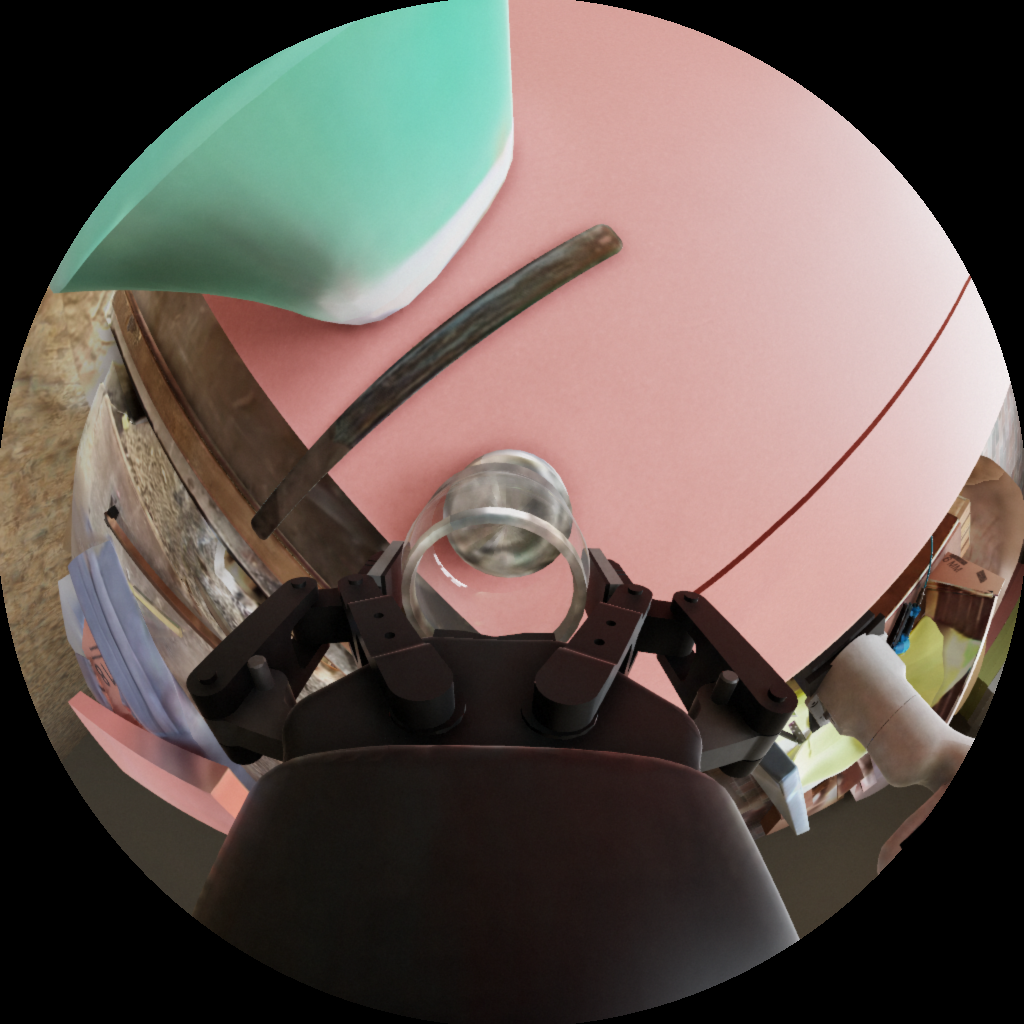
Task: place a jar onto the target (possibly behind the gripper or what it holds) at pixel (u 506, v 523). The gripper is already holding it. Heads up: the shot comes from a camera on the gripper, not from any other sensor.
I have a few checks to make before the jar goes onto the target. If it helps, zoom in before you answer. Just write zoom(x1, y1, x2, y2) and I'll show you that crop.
zoom(390, 410, 610, 630)
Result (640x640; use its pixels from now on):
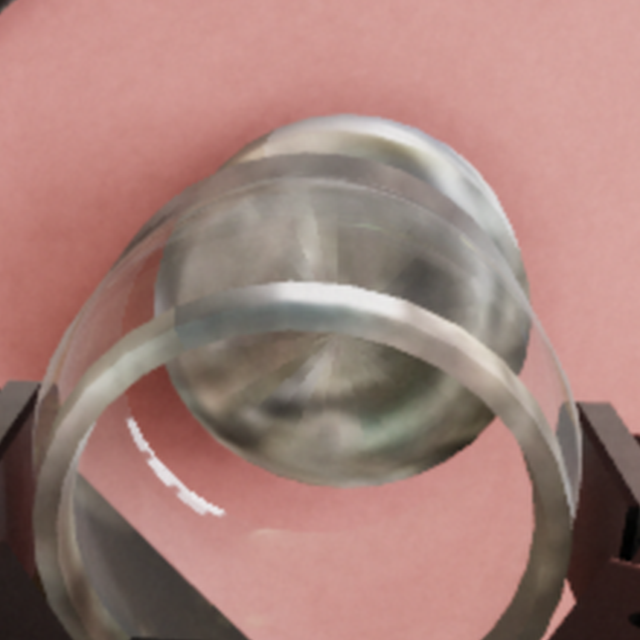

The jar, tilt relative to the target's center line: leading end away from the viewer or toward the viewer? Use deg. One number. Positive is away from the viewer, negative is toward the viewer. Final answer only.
1

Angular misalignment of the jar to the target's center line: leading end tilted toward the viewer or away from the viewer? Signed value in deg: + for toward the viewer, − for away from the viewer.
-1

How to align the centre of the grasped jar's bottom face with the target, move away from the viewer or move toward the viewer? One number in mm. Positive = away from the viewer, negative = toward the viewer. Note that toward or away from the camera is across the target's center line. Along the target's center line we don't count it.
-4.9

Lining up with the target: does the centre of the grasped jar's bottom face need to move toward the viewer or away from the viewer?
Toward

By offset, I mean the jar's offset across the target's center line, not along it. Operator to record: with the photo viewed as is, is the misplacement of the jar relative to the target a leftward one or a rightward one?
Leftward

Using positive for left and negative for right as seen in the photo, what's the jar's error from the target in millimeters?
+3.1 mm

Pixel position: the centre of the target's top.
(337, 330)

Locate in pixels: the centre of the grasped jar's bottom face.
(312, 364)

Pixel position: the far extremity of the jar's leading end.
(277, 536)

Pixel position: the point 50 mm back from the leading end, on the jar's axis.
(303, 508)

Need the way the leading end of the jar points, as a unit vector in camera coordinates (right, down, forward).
[-0.01, -0.31, 0.95]

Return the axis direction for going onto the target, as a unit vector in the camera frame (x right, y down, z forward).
[0.05, -0.32, 0.95]

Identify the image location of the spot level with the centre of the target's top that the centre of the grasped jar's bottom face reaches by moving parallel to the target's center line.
(315, 352)

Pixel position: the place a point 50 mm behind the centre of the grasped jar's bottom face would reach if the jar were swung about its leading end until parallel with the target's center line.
(278, 511)
